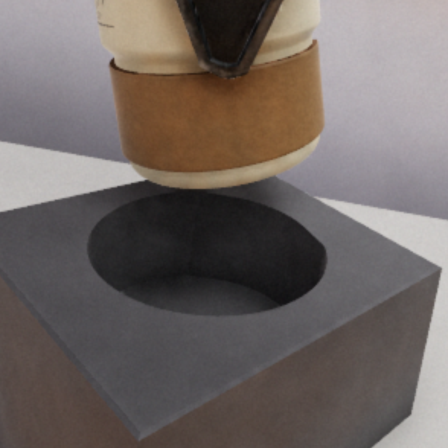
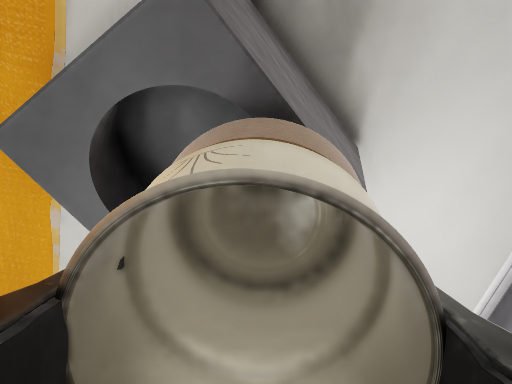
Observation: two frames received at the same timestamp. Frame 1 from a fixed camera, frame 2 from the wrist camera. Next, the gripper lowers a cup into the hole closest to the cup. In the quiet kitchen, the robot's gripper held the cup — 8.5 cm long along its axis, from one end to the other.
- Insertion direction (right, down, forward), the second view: [0.07, -0.52, 0.85]
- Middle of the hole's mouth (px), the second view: (183,176)
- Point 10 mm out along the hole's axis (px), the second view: (178,189)
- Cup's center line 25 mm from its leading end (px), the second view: (258,241)
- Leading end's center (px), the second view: (262,212)
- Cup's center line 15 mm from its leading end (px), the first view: (223,112)
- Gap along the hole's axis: 17.2 mm
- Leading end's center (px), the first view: (227,153)
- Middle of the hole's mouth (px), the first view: (211,242)
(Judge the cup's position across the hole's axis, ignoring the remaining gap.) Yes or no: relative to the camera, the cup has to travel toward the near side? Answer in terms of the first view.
Yes
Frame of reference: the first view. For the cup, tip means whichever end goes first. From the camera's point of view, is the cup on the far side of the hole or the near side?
The far side
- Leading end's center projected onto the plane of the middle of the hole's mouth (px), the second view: (264,186)
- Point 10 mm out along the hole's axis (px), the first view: (216,212)
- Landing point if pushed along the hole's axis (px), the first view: (221,198)
